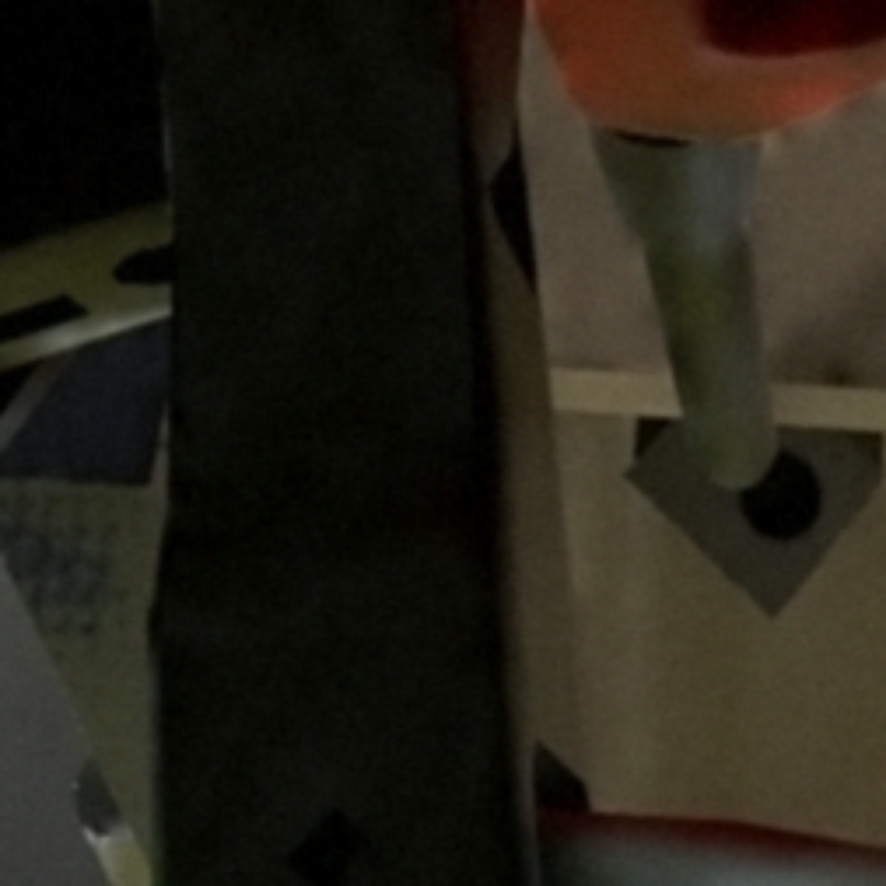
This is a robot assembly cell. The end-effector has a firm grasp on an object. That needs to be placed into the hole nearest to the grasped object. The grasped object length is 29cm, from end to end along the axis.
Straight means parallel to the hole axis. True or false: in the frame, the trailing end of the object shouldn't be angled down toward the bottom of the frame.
False
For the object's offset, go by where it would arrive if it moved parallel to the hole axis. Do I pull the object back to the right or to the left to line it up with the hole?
right
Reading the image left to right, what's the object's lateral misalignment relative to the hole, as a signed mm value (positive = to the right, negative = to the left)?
-5.1 mm
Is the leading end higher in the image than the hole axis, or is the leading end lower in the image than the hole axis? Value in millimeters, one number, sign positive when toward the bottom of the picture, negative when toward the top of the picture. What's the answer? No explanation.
0.7
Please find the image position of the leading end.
(733, 442)
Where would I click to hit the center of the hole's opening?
(779, 493)
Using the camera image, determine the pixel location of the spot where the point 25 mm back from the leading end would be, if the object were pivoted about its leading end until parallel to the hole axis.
(729, 428)
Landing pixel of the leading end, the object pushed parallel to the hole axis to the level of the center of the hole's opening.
(748, 497)
